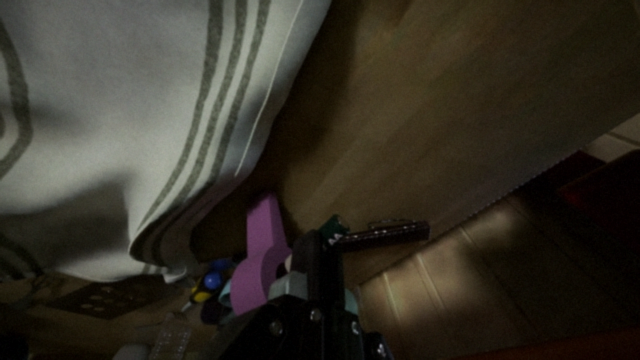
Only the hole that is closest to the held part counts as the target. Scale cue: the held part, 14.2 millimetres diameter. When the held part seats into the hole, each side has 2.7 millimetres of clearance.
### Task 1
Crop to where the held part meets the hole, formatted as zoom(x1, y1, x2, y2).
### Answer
zoom(240, 200, 370, 330)
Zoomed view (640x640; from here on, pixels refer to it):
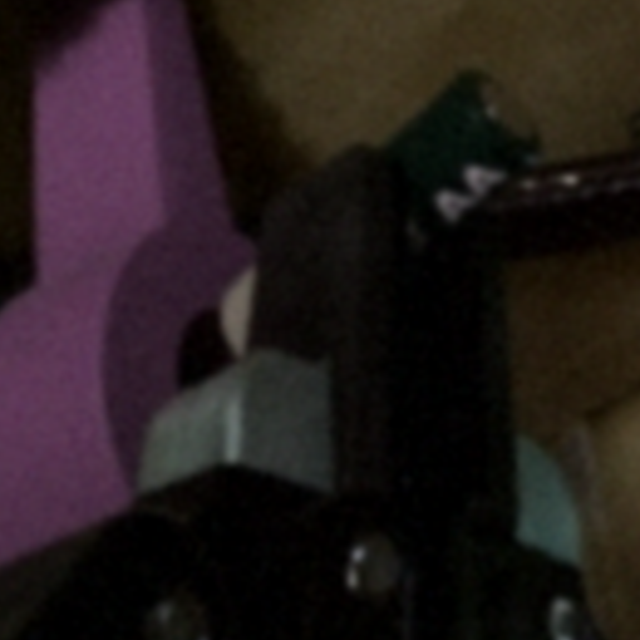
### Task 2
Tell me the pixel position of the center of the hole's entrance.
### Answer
(225, 377)
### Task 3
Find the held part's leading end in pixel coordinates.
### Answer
(254, 336)
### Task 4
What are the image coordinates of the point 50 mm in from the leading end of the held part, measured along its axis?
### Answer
(504, 110)
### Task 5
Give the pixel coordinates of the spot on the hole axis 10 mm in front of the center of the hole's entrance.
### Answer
(279, 356)
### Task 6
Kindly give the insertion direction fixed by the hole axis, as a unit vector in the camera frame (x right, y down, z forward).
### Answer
[-0.81, 0.48, 0.34]
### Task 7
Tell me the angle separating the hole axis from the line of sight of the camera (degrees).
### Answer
50°
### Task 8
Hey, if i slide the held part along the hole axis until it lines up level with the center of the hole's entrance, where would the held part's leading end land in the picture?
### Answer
(205, 356)
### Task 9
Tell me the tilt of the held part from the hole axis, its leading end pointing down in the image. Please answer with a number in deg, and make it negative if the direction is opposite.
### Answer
15
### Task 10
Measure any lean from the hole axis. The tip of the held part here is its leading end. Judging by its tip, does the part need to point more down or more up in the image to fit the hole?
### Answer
up
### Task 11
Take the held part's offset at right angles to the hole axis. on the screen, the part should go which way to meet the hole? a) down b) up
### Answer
a
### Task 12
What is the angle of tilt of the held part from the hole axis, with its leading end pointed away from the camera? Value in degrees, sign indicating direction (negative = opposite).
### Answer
4
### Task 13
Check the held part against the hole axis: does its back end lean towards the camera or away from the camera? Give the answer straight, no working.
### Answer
towards
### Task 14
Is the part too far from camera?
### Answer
No
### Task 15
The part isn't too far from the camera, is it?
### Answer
No, it isn't.
